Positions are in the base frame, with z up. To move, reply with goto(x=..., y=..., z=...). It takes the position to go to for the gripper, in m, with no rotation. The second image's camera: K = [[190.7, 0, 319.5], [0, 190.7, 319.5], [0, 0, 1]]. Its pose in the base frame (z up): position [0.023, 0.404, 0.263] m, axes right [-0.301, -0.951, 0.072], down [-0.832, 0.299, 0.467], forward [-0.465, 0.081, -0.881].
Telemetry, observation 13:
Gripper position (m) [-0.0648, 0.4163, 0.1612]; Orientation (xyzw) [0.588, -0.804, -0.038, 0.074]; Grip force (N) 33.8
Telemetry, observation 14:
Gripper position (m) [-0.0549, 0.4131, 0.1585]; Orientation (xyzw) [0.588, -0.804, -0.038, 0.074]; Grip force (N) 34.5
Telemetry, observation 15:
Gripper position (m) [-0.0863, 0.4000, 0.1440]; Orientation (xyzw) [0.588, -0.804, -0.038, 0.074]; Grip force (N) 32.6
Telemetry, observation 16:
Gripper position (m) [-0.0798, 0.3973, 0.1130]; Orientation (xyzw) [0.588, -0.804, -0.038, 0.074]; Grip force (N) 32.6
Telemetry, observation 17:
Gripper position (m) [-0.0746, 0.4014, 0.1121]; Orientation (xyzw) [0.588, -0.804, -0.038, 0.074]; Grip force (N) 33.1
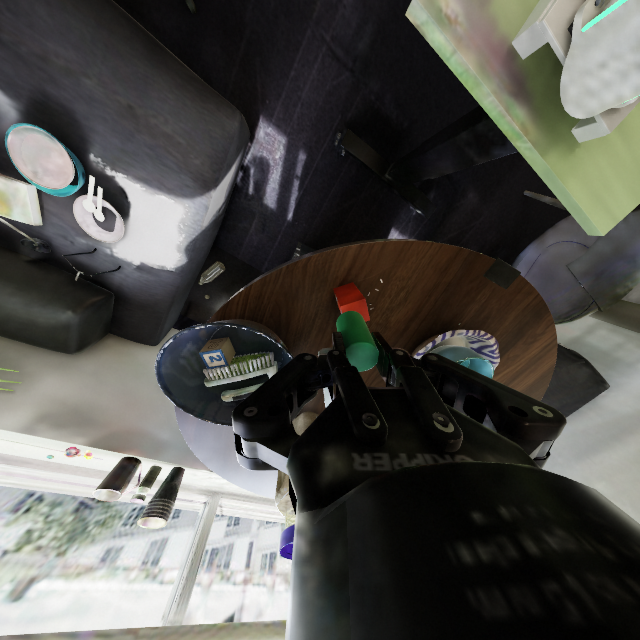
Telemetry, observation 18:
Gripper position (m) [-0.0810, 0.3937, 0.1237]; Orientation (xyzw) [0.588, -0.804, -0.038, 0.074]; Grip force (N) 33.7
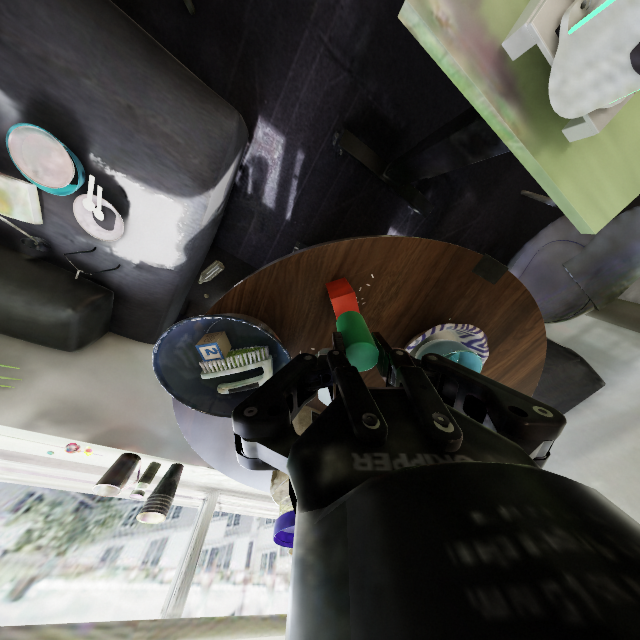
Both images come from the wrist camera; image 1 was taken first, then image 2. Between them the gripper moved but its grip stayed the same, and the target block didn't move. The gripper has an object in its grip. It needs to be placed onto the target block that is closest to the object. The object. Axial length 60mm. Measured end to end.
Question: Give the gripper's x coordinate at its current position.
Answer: -0.0810
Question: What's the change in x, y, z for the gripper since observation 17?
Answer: [-0.0064, -0.0077, 0.0116]
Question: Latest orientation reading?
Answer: [0.588, -0.804, -0.038, 0.074]
